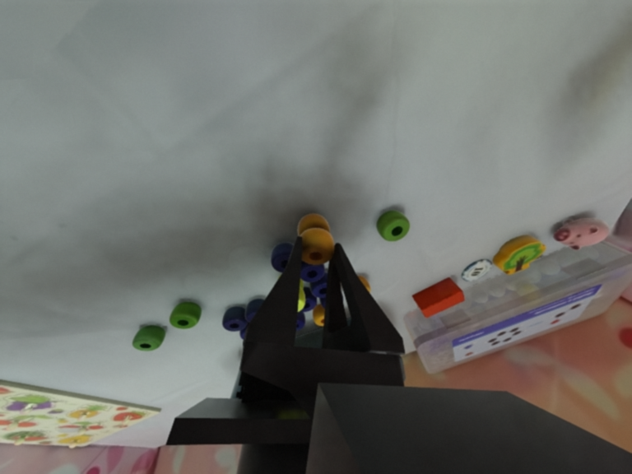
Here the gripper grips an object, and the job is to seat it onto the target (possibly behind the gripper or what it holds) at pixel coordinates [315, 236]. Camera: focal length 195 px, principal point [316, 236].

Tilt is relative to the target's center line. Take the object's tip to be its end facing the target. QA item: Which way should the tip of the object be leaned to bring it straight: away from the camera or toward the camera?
The tip should be leaned 10.6° away from the camera.
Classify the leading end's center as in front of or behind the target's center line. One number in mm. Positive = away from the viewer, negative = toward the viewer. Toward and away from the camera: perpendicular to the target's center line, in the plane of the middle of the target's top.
-4.4
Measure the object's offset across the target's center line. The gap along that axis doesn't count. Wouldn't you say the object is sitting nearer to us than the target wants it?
Yes
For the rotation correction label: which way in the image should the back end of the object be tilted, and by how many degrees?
Right, 11.8°
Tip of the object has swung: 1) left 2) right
2
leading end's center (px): [316, 237]
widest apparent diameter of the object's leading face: 32 px
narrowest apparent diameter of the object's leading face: 21 px
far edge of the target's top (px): [318, 247]
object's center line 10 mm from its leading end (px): [315, 247]
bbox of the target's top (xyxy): [300, 223, 329, 247]
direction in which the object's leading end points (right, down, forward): [0.01, -0.75, 0.66]
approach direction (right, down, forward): [-0.16, -0.58, 0.80]
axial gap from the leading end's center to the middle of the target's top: 8.3 mm
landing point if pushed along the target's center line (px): [314, 232]
